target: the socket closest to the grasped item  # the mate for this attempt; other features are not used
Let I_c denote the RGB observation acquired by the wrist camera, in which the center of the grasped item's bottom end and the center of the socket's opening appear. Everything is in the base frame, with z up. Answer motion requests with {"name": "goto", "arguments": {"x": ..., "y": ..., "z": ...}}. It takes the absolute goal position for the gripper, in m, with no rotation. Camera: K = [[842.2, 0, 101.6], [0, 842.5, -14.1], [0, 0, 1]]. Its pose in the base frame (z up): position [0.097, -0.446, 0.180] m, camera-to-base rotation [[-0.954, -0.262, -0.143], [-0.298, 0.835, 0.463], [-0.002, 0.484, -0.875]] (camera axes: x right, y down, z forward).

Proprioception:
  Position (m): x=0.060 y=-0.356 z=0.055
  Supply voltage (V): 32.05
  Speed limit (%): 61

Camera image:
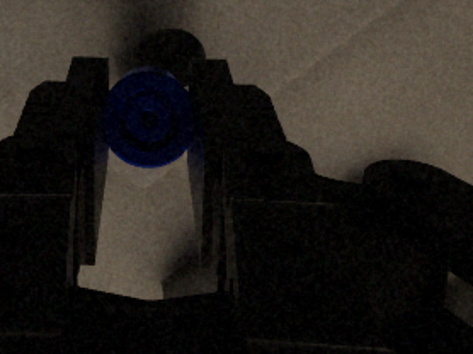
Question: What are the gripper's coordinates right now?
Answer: x=0.060 y=-0.356 z=0.055
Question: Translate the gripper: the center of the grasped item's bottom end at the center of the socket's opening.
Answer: {"name": "goto", "arguments": {"x": 0.058, "y": -0.365, "z": 0.050}}
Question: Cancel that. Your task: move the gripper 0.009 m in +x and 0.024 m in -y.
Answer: {"name": "goto", "arguments": {"x": 0.069, "y": -0.380, "z": 0.055}}
